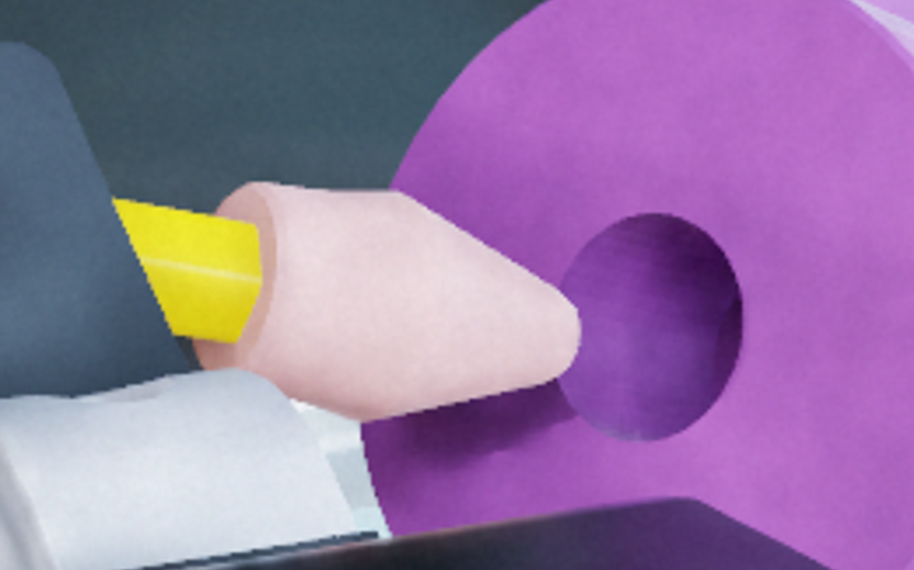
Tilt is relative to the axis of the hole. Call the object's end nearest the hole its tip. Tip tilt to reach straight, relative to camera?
21° away from the camera.
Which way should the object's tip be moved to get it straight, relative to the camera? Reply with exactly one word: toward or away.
away
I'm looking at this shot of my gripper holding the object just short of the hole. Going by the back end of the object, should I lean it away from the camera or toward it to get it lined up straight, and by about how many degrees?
Toward the camera, 21°
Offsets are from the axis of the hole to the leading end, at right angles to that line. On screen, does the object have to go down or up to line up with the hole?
Up
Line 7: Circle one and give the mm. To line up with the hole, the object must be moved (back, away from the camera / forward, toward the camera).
Back, away from the camera, 0.6 mm
